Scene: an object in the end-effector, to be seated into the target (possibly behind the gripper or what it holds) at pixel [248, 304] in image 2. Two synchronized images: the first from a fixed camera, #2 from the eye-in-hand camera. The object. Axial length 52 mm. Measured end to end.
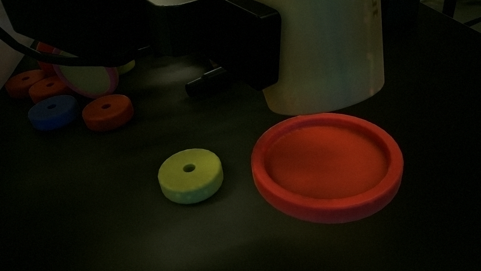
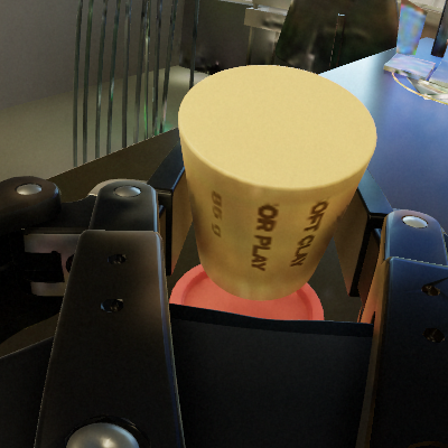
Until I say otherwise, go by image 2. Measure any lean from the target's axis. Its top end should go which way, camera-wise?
Away from the camera.
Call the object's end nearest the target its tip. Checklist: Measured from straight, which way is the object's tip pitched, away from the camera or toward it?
The tip is pitched 17° away from the camera.
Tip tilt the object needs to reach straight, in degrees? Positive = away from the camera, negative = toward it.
-17°
